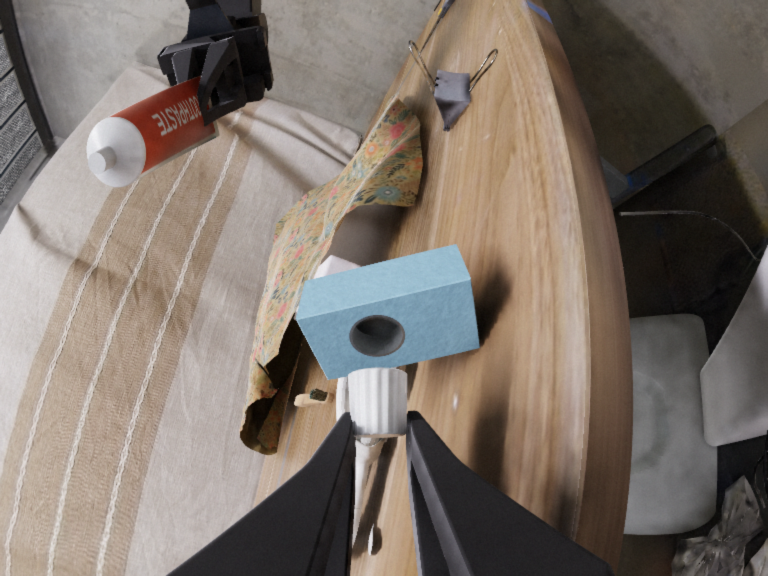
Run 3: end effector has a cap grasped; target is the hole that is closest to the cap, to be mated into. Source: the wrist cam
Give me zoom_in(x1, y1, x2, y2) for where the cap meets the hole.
zoom_in(250, 230, 510, 490)
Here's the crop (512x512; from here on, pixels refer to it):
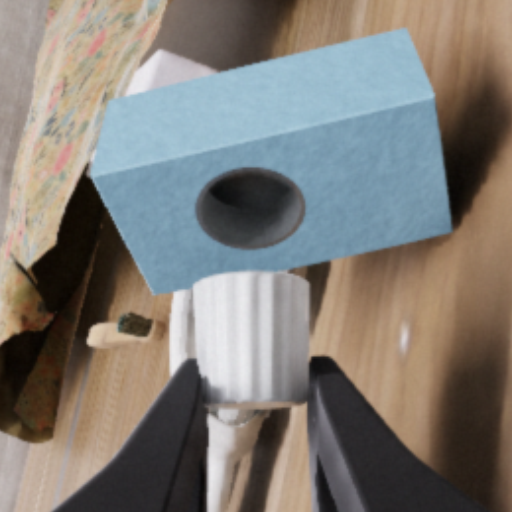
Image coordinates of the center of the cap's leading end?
(251, 284)
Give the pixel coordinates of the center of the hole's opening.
(250, 210)
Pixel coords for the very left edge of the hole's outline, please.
(200, 211)
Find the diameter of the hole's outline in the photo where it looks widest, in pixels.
99 px
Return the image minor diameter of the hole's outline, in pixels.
74 px
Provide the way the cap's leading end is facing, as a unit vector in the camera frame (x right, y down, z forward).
[-0.03, -0.89, 0.45]
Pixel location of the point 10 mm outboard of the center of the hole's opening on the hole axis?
(251, 248)
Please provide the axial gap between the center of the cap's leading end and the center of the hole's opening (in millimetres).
27 mm
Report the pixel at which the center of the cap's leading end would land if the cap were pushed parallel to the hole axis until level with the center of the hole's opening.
(247, 168)
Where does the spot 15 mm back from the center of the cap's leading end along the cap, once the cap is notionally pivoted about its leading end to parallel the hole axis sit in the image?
(253, 366)
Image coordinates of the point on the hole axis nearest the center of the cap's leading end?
(254, 326)
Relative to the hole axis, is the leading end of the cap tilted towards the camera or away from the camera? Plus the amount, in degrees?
towards, 29°
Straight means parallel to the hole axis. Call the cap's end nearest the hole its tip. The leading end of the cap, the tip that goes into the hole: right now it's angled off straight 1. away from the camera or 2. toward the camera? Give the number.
2
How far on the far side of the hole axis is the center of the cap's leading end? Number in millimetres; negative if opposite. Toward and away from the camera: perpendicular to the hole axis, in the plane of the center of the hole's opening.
-10
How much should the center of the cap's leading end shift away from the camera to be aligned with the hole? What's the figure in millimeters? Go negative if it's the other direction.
10
